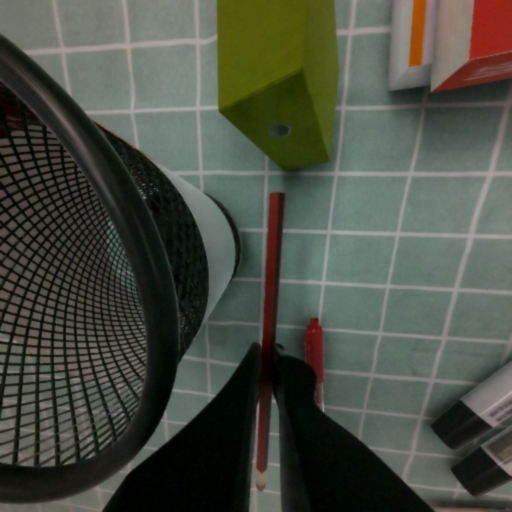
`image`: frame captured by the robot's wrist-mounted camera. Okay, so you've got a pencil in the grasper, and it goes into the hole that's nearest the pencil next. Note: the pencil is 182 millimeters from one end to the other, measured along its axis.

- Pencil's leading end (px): x=277, y=194
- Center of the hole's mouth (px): x=279, y=131
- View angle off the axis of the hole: 61 degrees
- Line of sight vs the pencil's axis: 78 degrees
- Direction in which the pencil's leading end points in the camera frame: [0.04, -0.98, -0.17]
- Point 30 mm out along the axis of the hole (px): x=276, y=206
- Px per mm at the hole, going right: 2.4
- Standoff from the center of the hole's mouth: 24.5 mm
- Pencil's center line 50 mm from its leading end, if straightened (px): x=271, y=296
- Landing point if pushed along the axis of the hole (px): x=280, y=133
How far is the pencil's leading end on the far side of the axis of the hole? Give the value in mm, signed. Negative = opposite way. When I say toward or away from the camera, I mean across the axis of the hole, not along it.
1.6
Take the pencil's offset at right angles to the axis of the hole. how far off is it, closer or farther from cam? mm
farther, 1.6 mm
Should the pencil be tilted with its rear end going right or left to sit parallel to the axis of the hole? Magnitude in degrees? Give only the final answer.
0 degrees
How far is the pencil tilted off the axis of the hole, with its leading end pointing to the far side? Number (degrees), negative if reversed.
0
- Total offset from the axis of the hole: 1.6 mm
